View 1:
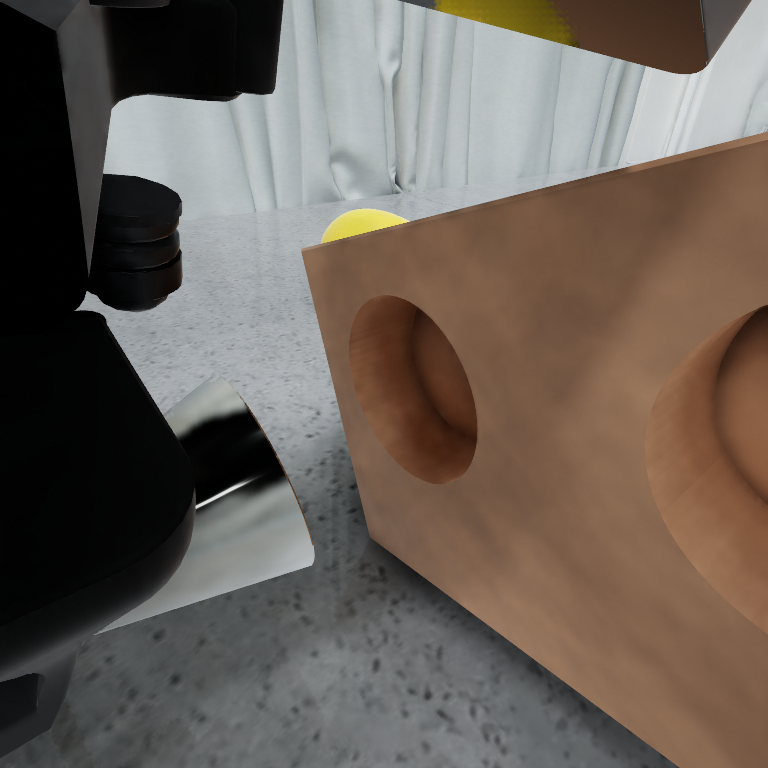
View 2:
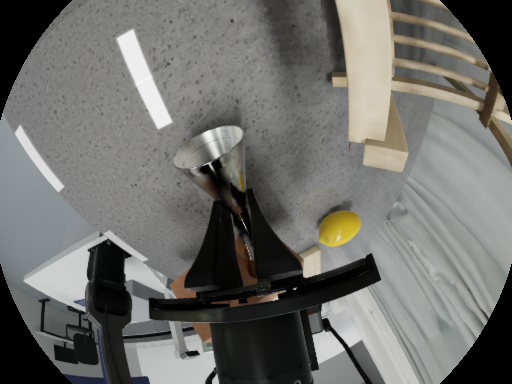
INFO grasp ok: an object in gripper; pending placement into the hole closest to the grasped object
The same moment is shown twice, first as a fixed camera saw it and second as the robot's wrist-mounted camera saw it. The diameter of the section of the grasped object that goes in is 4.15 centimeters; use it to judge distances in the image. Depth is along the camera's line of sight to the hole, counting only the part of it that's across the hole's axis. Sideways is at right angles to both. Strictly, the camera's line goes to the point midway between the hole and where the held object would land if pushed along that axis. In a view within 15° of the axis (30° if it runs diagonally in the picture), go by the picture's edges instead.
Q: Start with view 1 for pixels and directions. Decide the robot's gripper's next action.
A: Swing the object's tail end 4 deg toward the top of the picture and 3 deg to the near side, pivoting on its leading end. Move the object 3 mm toward the top of the picture and 8 mm to the near side. Then slide it straight in.
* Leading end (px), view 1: (259, 470)
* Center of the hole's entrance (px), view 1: (403, 393)
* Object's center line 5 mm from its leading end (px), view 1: (235, 482)
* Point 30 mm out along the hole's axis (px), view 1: (278, 446)
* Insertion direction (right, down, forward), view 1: [0.80, -0.32, 0.51]
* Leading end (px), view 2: (255, 241)
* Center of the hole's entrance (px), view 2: (261, 260)
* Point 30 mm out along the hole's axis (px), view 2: (255, 250)
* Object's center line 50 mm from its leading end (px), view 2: (239, 211)
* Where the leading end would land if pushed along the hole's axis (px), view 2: (262, 253)
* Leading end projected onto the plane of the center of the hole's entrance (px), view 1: (390, 411)
